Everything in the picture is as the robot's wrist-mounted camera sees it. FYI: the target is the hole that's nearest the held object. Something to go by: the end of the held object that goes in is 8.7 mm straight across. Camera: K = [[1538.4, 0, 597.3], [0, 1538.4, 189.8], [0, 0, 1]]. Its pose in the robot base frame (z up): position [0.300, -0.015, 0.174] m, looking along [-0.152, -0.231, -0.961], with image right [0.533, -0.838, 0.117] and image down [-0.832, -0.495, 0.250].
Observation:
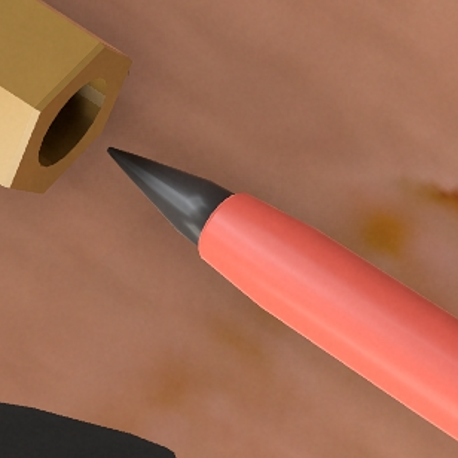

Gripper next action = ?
Swing the held object's tail end 9.7° farther from the camera, pivoting on its leading end. Move the held object 4.7 mm closer to the camera. Then guide it straight in.

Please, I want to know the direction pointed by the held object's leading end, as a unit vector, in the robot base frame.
[-0.04, 0.91, -0.41]

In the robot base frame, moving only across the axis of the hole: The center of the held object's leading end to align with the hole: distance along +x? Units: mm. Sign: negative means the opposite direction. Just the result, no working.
+1.7

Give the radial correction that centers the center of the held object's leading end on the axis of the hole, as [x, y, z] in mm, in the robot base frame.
[1.7, 1.1, 4.3]

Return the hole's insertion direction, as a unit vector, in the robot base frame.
[0.00, 0.97, -0.25]
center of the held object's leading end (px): (108, 149)
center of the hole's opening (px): (73, 122)
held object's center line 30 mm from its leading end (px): (362, 316)
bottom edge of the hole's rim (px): (41, 166)
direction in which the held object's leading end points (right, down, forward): [-0.84, -0.52, 0.19]
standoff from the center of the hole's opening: 2.7 mm
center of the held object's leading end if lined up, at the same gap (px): (97, 138)
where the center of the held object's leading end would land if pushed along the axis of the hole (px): (85, 133)
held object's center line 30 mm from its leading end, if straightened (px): (372, 320)
